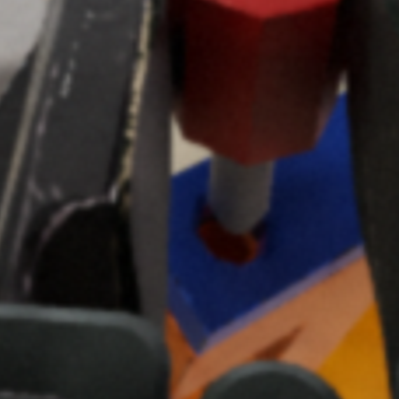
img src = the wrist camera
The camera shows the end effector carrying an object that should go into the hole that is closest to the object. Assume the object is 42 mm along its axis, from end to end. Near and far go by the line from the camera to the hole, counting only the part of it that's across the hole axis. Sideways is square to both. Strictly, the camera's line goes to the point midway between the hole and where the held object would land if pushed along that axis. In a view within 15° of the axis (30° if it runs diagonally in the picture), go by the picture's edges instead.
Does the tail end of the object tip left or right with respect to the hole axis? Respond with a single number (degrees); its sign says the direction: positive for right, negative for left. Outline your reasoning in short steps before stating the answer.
Leading end at [236, 219]
30 mm back along its center line: [254, 39]
If it were straight, that would be at [313, 73]
The difference has a component of 68.4 px left
At about 10.37 px/mm, that's 68.4 / 10.37 = 6.6 mm
Its tail end leans asin(6.6 / 30) = 13° that way, so its leading end points right
Final answer: -13
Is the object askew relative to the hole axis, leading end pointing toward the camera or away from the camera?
toward
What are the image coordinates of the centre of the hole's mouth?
[234, 225]
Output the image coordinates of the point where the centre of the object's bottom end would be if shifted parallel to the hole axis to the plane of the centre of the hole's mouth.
[233, 225]
